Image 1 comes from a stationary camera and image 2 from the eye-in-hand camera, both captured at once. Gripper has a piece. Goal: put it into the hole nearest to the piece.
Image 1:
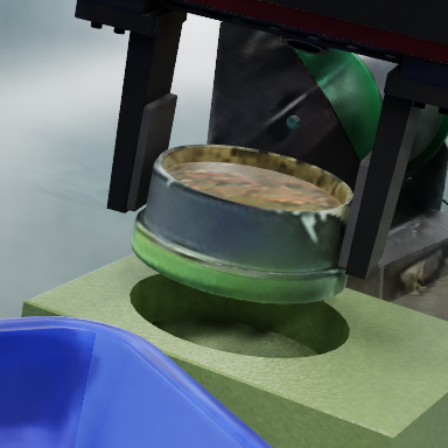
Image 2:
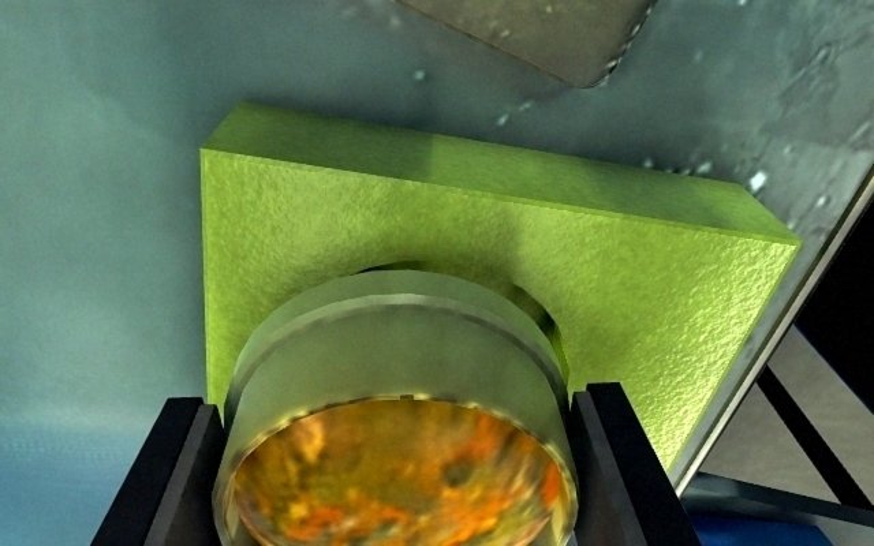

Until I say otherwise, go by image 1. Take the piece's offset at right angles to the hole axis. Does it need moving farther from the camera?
No.
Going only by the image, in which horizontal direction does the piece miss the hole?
Leftward
